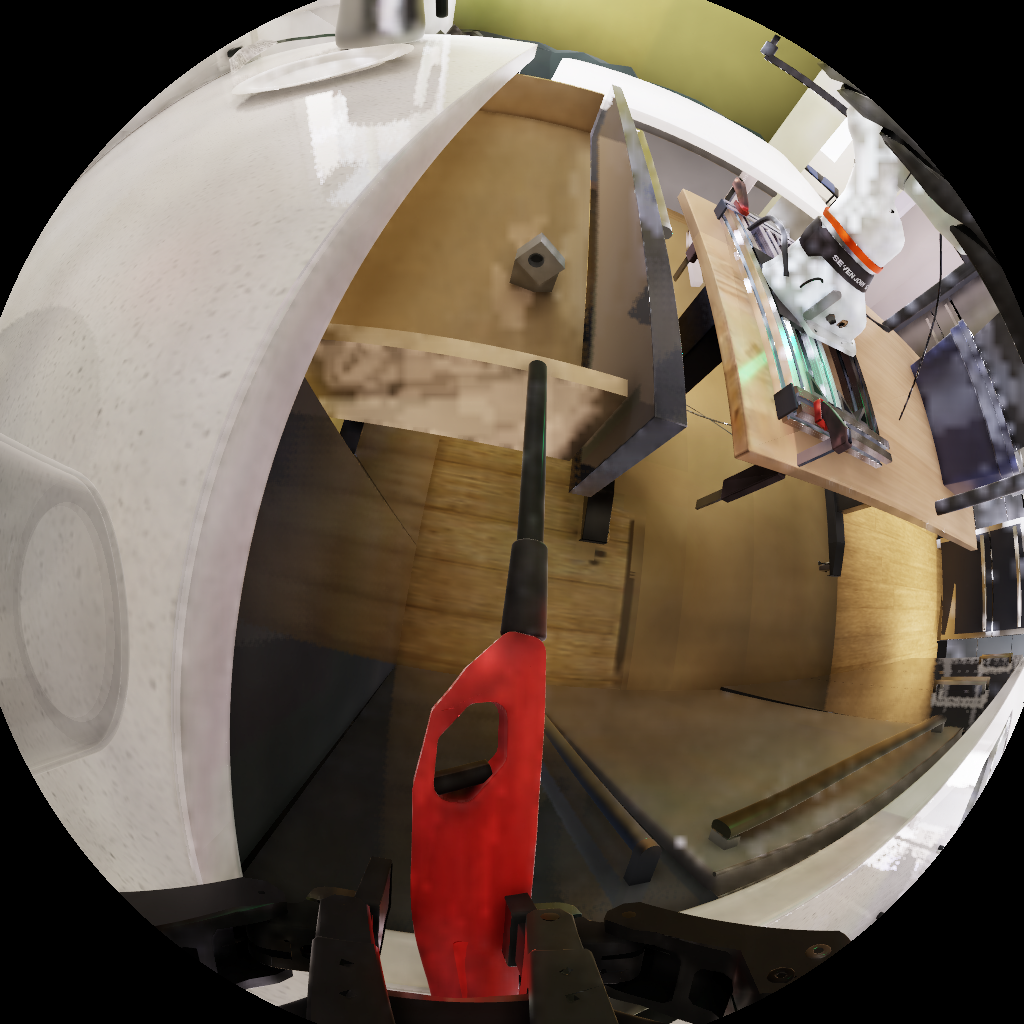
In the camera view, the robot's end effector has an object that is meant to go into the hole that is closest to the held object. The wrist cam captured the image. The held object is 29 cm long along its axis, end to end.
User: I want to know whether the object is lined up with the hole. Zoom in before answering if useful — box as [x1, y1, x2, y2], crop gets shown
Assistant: [450, 220, 650, 420]
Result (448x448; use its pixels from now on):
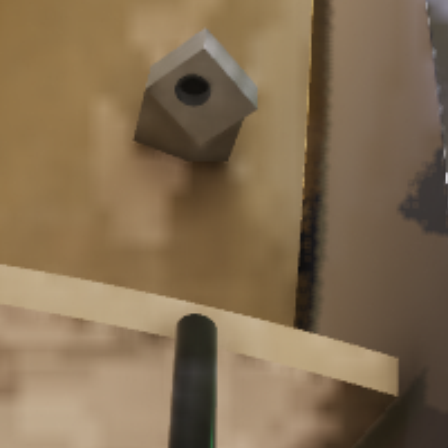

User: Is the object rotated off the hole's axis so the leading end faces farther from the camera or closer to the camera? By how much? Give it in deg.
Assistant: 1 degree closer

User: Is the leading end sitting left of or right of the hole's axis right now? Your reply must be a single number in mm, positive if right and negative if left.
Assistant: +6.6

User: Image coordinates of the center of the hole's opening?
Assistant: x=192, y=90

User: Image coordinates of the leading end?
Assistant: x=196, y=329

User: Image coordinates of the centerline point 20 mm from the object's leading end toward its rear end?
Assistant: x=193, y=383

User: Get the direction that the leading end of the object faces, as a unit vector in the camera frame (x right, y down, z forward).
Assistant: [0.08, -0.86, 0.51]

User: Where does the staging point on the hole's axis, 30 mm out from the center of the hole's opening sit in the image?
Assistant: x=190, y=118

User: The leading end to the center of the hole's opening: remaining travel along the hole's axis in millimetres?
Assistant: Unclear from this far: probably 147 to 182 mm. A closer look would settle it.

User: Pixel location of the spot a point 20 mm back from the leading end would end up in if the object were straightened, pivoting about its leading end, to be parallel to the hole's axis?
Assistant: x=193, y=382

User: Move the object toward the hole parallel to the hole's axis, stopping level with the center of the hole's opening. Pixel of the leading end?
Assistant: x=210, y=95

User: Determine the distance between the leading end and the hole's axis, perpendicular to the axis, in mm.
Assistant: 6.7
